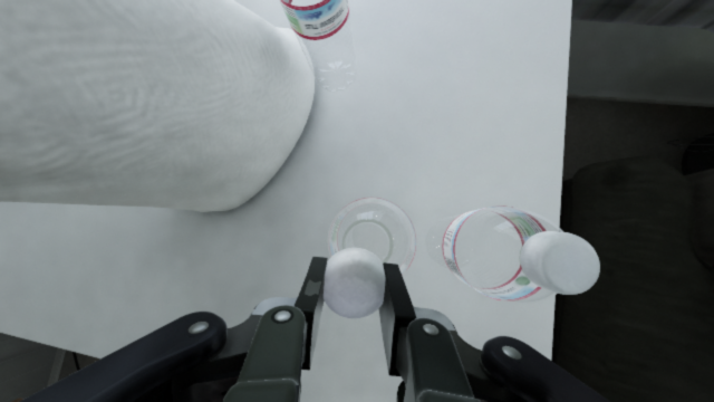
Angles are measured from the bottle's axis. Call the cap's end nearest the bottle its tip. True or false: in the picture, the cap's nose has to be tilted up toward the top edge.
False
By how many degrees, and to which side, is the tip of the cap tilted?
6° to the left
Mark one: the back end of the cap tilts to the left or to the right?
right
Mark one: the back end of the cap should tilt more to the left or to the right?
left
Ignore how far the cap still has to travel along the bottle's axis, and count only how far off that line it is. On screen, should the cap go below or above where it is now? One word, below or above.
above
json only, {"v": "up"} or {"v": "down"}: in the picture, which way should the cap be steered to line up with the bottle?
{"v": "up"}
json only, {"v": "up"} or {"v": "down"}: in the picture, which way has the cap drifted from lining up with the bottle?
{"v": "down"}
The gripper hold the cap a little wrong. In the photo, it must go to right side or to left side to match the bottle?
Right side
